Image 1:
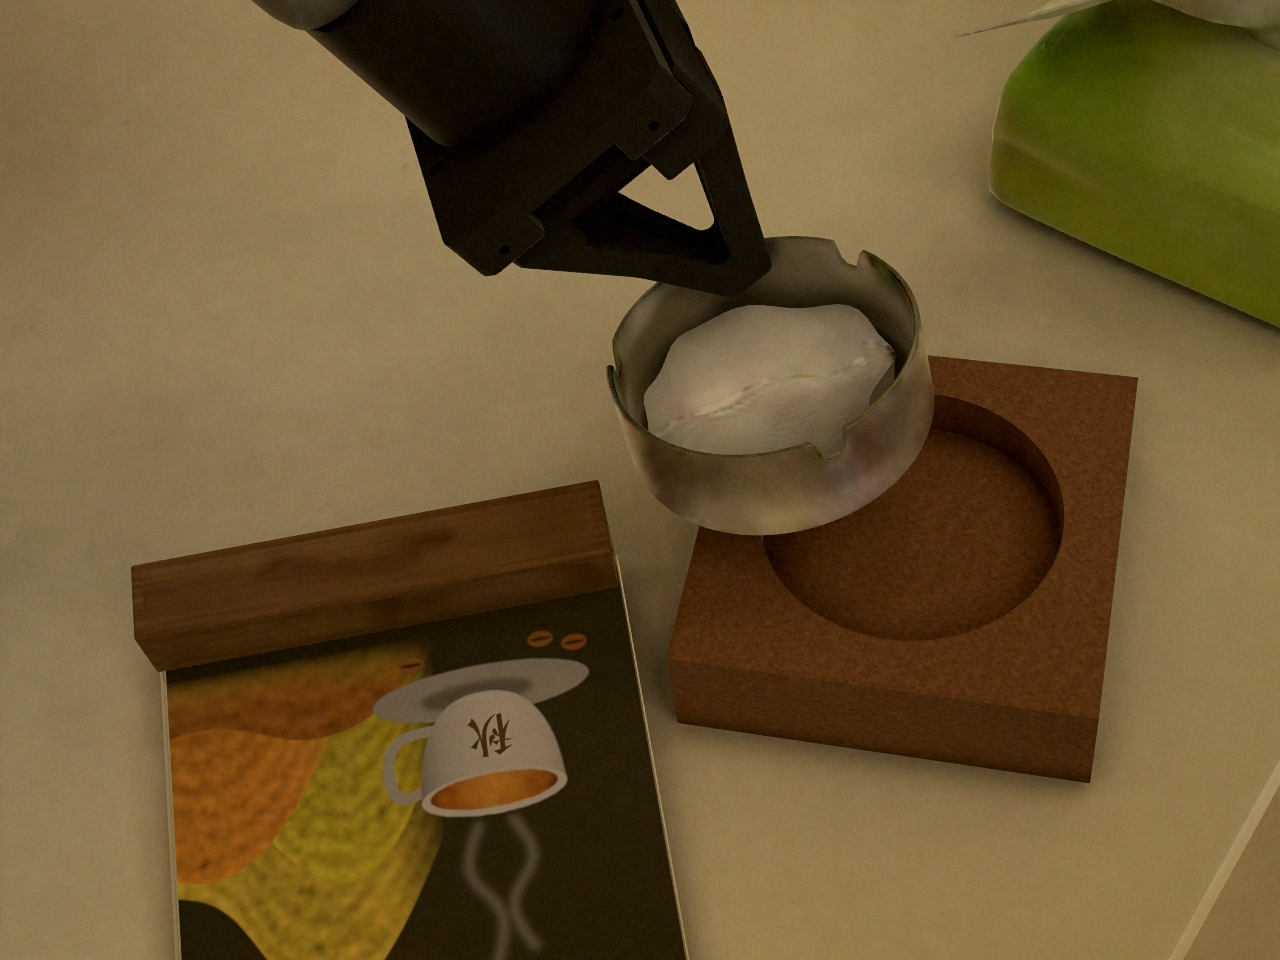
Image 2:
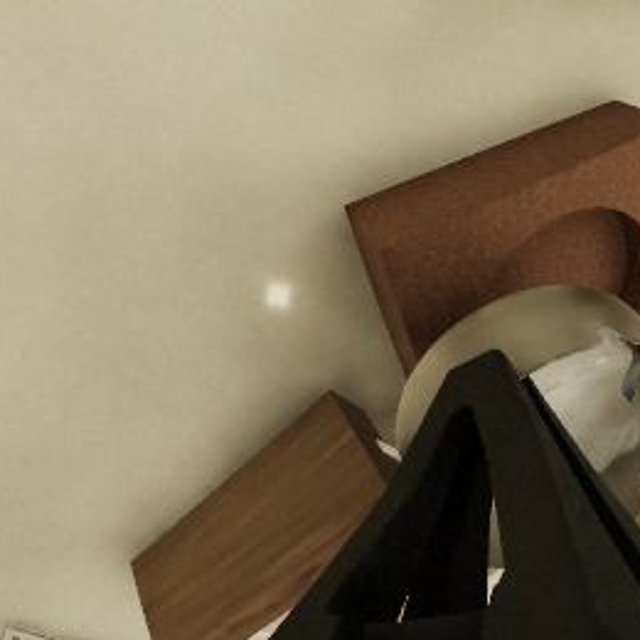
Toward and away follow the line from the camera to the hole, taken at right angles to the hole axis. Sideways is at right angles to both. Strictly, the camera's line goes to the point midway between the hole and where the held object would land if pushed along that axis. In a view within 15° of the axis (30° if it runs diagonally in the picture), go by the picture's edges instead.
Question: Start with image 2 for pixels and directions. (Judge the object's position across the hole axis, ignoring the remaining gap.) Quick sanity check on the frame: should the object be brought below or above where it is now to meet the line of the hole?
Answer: Above
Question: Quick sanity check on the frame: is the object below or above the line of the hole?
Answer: Below
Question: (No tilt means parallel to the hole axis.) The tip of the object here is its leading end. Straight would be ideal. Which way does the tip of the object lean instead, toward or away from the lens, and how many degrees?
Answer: Away from the lens, 8°
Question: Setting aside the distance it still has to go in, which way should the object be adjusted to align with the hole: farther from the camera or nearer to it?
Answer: Farther
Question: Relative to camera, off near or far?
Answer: Near
